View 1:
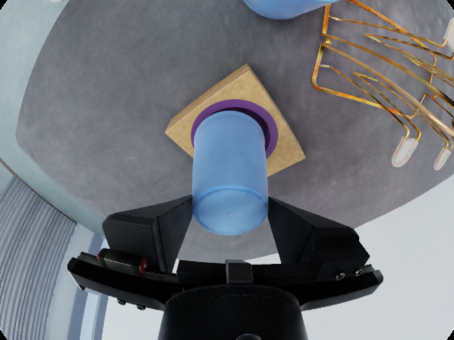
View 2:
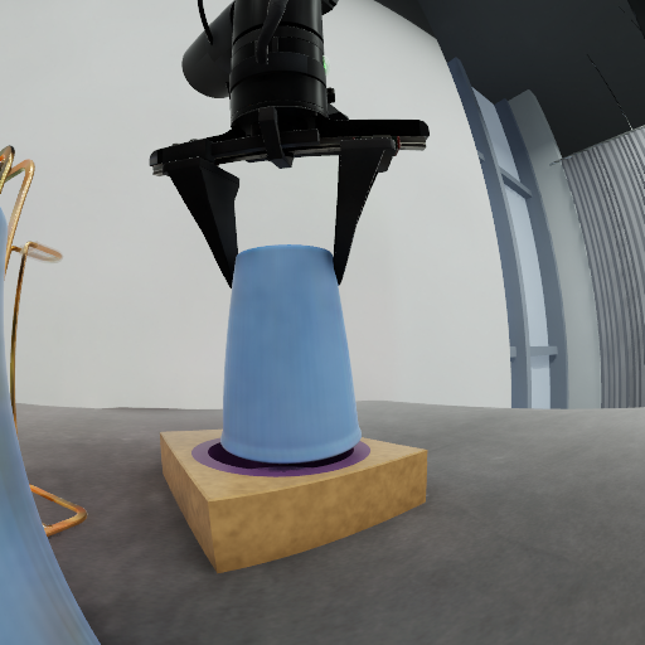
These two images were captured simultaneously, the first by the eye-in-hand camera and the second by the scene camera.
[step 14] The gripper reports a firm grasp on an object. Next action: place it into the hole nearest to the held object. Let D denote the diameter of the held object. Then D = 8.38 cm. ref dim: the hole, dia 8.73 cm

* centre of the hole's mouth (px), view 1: [234, 139]
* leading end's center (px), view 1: [229, 143]
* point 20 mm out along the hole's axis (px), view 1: [234, 149]
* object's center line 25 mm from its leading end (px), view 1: [229, 155]
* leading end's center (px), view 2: [290, 436]
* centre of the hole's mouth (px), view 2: [280, 449]
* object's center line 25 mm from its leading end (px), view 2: [288, 396]
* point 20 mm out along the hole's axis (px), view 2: [279, 416]
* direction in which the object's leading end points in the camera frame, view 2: [0.03, 1.00, 0.00]
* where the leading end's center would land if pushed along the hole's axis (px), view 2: [291, 449]
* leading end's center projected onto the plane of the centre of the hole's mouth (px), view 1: [229, 140]
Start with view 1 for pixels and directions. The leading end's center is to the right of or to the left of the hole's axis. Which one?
left
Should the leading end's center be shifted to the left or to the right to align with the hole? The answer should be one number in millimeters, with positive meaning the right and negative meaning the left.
6.3
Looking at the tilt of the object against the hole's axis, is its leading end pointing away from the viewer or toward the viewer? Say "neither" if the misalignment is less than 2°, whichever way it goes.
away
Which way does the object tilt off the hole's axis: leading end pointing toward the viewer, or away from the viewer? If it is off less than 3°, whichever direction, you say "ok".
away
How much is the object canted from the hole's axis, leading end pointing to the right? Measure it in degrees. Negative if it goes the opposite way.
-0.6
